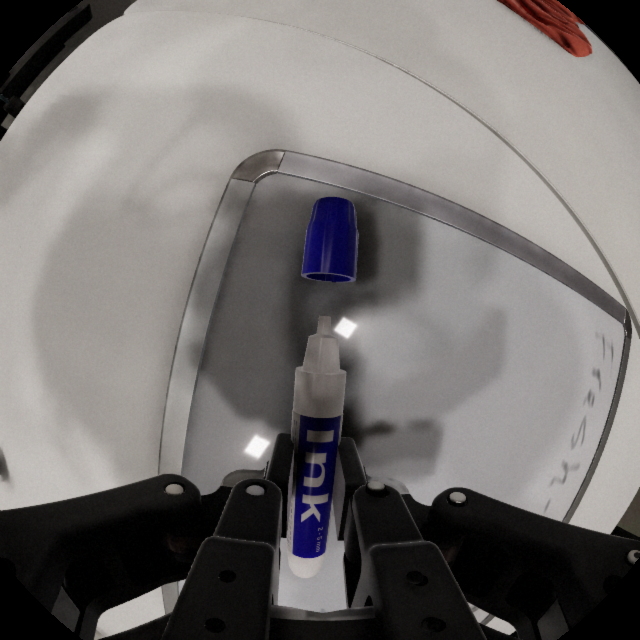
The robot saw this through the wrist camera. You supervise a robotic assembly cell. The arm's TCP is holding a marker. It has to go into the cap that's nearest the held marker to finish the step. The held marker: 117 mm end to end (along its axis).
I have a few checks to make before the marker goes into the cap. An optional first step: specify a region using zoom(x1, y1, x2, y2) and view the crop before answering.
zoom(250, 270, 420, 440)
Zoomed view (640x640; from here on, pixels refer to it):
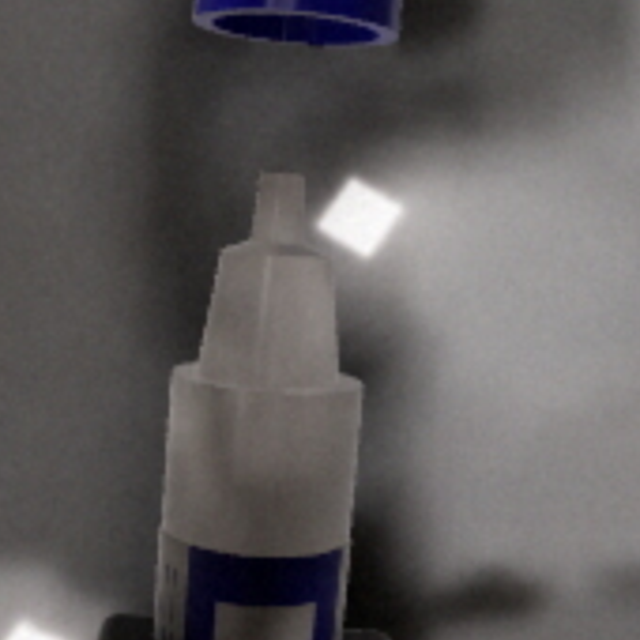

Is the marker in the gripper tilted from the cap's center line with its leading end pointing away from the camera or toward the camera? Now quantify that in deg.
away, 1.1°

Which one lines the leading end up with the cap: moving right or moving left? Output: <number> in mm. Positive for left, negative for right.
0
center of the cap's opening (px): (295, 29)
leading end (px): (282, 174)
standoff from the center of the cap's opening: 13 mm
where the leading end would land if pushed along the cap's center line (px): (295, 33)
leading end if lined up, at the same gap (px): (283, 173)
